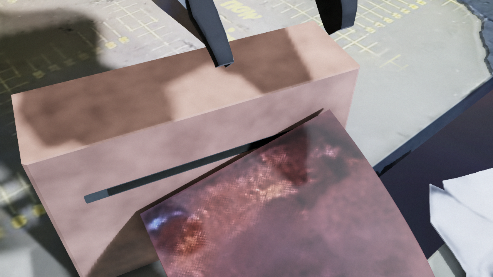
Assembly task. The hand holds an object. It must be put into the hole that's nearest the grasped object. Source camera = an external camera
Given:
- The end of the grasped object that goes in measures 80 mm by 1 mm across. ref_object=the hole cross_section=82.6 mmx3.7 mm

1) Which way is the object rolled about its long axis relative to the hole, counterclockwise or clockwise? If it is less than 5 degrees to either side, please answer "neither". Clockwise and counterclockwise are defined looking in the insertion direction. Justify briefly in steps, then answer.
Across its leading end, its midline runs from [140, 214] to [329, 109]
Matched to the hole, that would run from [129, 196] to [328, 130]
So it's rolled about 17° counterclockwise
Answer: counterclockwise
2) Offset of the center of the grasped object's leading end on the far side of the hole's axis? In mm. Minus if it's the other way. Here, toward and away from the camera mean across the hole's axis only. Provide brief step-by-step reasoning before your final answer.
Leading end at [236, 160], hole at [220, 156]
Gap along the axis ≈ 2.3 mm
Pushed straight in, it lands at [233, 156]
Its miss has a component of 7.0 px farther from the camera
Scale that way ≈ 1.68 px/mm
Offset = 7.0 / 1.68 = 4.2 mm
Answer: 4.2
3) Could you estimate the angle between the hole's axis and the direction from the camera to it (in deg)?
51 degrees
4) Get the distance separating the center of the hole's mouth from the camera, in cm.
16.8 cm
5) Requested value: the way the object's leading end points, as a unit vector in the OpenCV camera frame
[-0.41, -0.65, 0.64]
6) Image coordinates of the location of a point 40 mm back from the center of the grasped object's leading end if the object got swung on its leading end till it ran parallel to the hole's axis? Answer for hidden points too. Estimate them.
[287, 248]
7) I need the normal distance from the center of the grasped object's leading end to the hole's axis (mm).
5.9 mm
